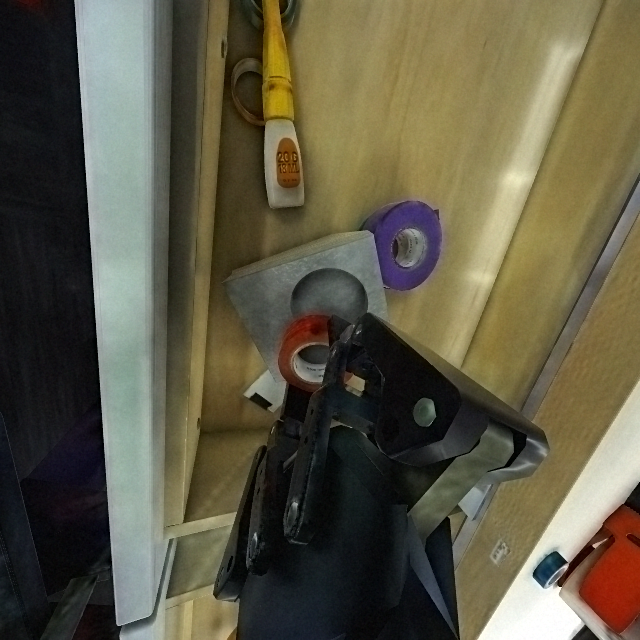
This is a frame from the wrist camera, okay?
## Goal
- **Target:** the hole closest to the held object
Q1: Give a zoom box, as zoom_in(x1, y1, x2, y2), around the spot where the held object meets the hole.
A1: zoom_in(230, 240, 420, 430)
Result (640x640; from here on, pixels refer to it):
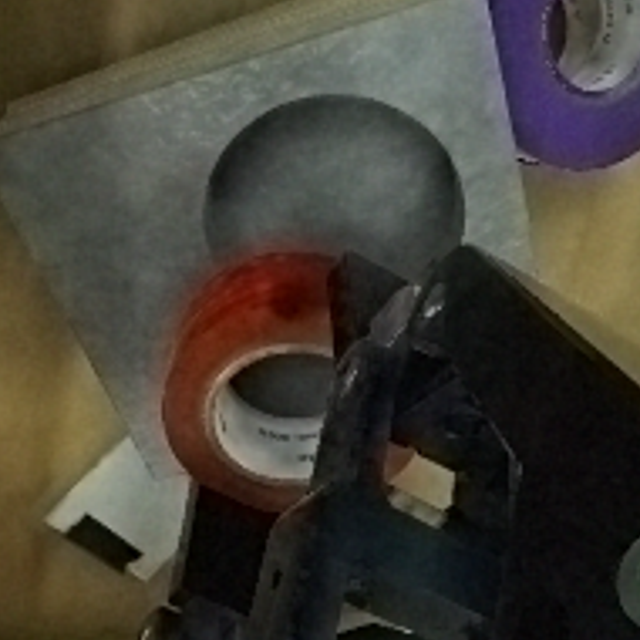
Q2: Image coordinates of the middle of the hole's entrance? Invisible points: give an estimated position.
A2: (332, 226)
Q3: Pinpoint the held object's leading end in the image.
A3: (295, 359)
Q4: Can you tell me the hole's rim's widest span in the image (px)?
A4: 262 px
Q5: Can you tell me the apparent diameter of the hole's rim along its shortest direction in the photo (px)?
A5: 240 px
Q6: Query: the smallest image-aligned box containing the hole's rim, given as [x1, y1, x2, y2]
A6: [203, 94, 464, 336]
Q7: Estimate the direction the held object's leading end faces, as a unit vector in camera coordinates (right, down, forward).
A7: [0.00, -0.49, 0.87]
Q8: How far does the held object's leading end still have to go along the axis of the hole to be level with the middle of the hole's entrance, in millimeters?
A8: 5.1 mm
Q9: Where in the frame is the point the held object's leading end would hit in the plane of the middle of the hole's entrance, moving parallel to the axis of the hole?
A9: (295, 345)
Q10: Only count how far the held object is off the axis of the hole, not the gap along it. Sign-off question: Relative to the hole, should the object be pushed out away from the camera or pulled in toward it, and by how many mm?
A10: In toward the camera, 29.0 mm
